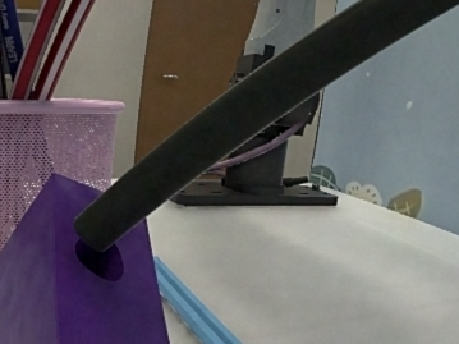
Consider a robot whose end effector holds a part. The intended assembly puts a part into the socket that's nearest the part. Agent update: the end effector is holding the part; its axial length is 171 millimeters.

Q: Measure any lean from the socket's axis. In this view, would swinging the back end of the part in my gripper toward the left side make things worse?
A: No

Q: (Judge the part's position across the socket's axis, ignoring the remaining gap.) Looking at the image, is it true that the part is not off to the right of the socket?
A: Yes

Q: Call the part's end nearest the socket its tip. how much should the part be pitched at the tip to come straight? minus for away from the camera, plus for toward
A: -5°

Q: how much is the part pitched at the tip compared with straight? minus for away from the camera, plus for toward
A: +5°

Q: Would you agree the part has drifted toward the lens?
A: Yes

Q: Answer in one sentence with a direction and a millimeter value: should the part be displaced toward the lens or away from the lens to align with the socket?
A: It should be displaced 3 mm away from the lens.

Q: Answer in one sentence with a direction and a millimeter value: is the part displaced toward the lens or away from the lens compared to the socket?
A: It is displaced 3 mm toward the lens.
